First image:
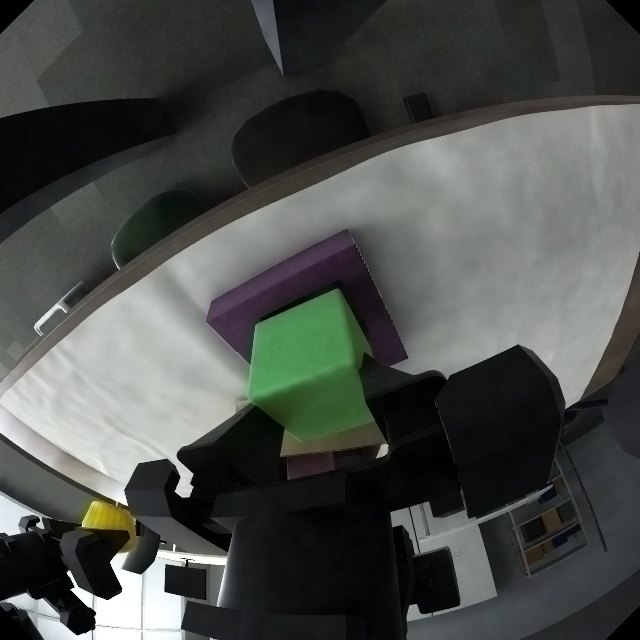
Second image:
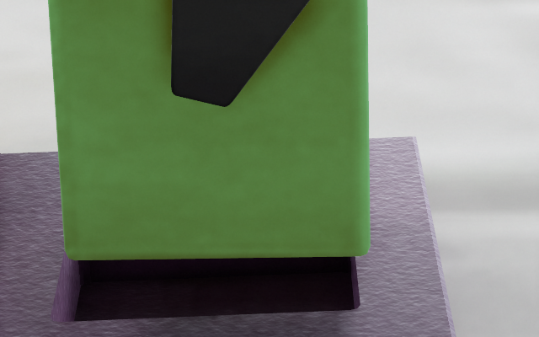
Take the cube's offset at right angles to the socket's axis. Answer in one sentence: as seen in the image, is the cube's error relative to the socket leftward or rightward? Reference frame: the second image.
Its error is rightward.
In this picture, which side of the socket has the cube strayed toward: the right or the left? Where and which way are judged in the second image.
It has strayed toward the right.
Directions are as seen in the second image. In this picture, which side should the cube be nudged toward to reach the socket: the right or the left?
It should be nudged toward the left.
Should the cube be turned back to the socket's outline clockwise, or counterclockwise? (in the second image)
counterclockwise
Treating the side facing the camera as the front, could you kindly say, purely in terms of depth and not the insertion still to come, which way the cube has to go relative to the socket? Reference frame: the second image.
Toward the front
